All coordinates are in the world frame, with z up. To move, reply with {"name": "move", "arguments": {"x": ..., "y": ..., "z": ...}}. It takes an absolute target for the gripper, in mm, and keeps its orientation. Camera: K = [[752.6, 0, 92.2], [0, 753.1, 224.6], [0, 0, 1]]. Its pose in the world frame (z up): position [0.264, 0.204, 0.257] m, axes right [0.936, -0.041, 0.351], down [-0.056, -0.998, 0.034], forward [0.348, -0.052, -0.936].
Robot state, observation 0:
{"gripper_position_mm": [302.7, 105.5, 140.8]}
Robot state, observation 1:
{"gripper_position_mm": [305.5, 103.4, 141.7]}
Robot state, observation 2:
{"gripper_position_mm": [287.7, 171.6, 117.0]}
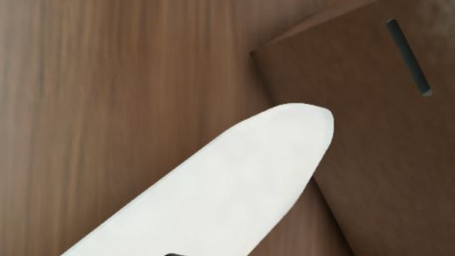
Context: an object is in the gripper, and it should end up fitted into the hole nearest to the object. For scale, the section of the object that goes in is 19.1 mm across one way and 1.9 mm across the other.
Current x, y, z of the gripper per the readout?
[287.7, 171.6, 117.0]
